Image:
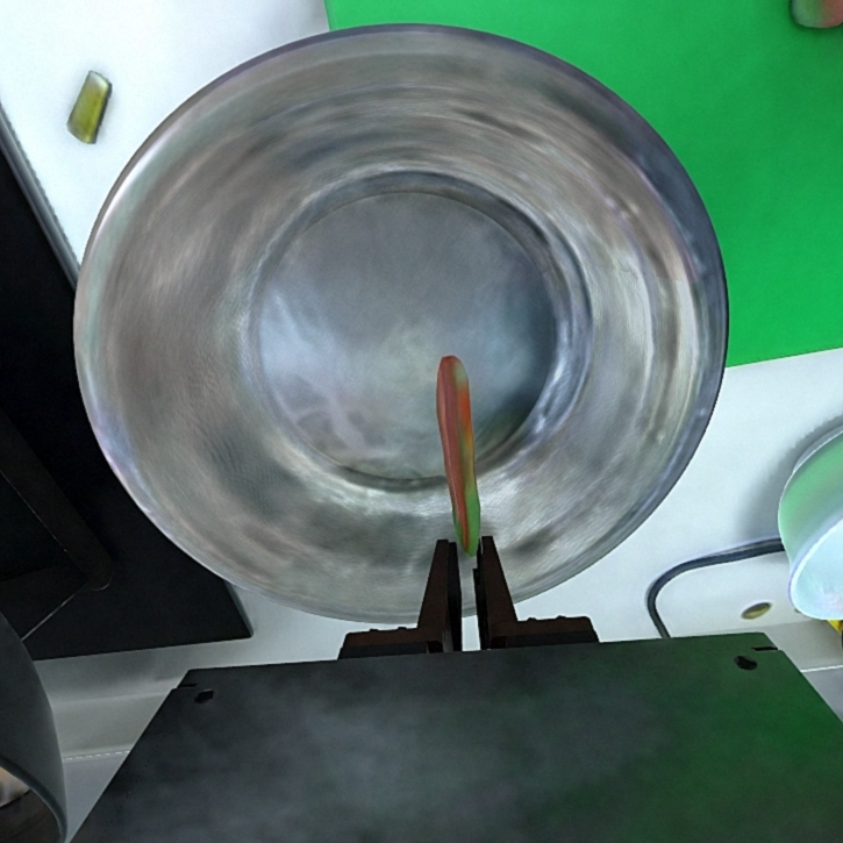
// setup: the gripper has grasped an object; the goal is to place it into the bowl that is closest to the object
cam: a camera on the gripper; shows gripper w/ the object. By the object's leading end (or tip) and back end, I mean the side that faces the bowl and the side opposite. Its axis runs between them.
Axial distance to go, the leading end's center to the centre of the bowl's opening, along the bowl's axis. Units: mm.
5.1 mm

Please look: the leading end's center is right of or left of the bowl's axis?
Right

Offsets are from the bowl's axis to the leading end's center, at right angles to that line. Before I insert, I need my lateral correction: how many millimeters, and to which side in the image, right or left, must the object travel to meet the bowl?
9.3 mm, left

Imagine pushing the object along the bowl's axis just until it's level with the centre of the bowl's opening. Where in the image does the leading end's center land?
[445, 443]

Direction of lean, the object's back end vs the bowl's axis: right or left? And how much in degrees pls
Right, 9.4°

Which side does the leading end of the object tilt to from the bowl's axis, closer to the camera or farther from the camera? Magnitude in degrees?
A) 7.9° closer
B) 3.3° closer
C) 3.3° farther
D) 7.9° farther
C

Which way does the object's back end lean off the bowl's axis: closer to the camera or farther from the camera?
Closer

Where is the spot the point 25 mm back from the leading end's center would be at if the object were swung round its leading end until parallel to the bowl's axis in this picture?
[457, 497]

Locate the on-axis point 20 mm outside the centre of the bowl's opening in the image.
[427, 487]

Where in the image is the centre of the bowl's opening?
[421, 452]

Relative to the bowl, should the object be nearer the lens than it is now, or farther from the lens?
Farther

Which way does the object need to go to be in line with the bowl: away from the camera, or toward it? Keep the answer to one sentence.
It needs to go away from the camera.

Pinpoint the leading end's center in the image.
[447, 451]

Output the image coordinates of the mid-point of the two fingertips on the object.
[467, 568]

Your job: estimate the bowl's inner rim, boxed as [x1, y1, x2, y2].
[103, 80, 697, 614]

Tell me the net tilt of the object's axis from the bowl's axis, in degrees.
10.0°
